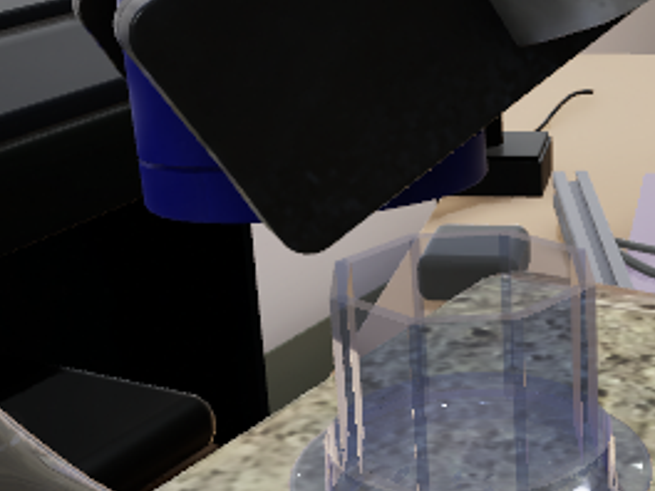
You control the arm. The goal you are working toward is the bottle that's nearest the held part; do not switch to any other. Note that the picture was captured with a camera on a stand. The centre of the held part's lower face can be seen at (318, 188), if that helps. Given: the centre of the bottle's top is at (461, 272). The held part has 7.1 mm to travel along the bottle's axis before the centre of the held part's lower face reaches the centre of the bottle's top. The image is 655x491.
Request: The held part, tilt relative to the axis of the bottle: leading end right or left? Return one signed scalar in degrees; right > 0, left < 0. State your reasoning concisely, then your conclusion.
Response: Leading end at (318, 188)
10 mm back along its center line: (305, 71)
If it were straight, that would be at (309, 73)
The difference has a component of 4.0 px left
At about 12.0 px/mm, that's 4.0 / 12.0 = 0.3 mm
Its top leans asin(0.3 / 10) = 2° that way, so its leading end points right
Answer: 2
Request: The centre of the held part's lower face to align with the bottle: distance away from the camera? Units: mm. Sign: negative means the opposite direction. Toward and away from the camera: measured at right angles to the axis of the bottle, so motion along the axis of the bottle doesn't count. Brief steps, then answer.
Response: Leading end at (318, 188), bottle at (461, 272)
Gap along the axis ≈ 7.1 mm
Pushed straight on, it lands at (325, 265)
Its miss has a component of 16.0 px farther from the camera
Scale that way ≈ 3.91 px/mm
Offset = 16.0 / 3.91 = 4.1 mm
Answer: -4.1
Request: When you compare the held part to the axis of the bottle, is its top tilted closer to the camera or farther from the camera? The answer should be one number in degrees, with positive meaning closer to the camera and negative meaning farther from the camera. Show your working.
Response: Leading end at (318, 188)
10 mm back along its center line: (305, 71)
If it were straight, that would be at (309, 73)
The difference has a component of 3.3 px farther from the camera
At about 2.65 px/mm, that's 3.3 / 2.65 = 1.2 mm
Its top leans asin(1.2 / 10) = 7° that way, so its leading end points closer to the camera
Answer: -7
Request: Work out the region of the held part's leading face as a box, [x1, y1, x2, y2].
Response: [145, 158, 487, 224]
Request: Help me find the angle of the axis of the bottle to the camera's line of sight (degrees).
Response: 70 degrees
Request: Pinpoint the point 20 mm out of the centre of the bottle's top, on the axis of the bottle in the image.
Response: (450, 41)
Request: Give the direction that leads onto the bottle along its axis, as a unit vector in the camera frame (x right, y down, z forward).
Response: [0.03, 0.93, 0.37]
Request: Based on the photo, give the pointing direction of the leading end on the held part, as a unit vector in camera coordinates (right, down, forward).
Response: [0.08, 0.96, 0.26]
